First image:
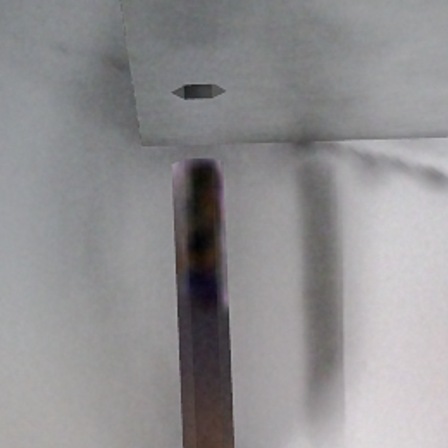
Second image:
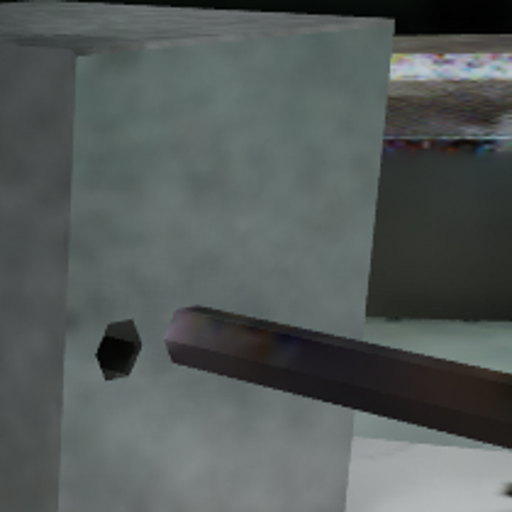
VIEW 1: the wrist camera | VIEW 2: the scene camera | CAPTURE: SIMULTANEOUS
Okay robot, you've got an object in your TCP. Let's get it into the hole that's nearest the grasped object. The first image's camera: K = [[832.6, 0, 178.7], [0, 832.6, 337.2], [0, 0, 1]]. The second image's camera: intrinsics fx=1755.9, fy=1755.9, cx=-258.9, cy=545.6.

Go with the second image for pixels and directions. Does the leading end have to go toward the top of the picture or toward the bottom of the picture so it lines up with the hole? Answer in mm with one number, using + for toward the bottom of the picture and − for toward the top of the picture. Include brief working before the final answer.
Leading end at (184, 333), hole at (119, 350)
Gap along the axis ≈ 8.3 mm
Pushed straight in, it lands at (116, 317)
Its miss has a component of 31.2 px toward the top of the picture
Scale that way ≈ 10.86 px/mm
Offset = 31.2 / 10.86 = 2.9 mm
Answer: +2.9

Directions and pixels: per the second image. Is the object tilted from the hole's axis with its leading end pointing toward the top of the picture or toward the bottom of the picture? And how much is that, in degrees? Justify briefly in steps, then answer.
Leading end at (184, 333)
30 mm back along its center line: (482, 404)
If it were straight, that would be at (481, 407)
The difference has a component of 2.6 px toward the top of the picture
At about 13.41 px/mm, that's 2.6 / 13.41 = 0.2 mm
Its rear end leans asin(0.2 / 30) = 0° that way
Answer: 0°

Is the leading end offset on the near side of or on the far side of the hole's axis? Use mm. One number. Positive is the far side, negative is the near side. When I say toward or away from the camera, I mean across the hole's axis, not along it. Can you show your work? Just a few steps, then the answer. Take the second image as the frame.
The second image: leading end at (184, 333), hole at (119, 350)
The first image: leading end at (197, 163), hole at (198, 91)
Let g be the gap along the axis, d the offset away from the second image's camera, and s the offset downward in the second image
s ≈ -2.9 mm
In the second image it looks 5.1 mm out along the axis: 0.74 g + 0.68 d + 0.01 s = 5.1
In the first image it looks -0.4 mm across the axis (right is positive): 0.93 d - 0.36 s = -0.4
Solving: g = 8.4 mm, d = -1.6 mm
Answer: -1.6

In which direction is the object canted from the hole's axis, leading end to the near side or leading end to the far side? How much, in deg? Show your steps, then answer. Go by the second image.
If it were straight, the object would be seen about 49° from end-on
It's seen about 50° from end-on
Its rear end leans 50 - 49 = 1° to the far side, so its leading end points to the near side
Answer: Near side, 1°
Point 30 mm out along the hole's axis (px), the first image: (207, 368)
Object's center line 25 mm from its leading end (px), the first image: (206, 401)
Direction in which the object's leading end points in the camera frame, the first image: [-0.04, -1.00, 0.00]
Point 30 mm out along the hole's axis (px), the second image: (388, 421)
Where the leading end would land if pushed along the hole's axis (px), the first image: (194, 83)
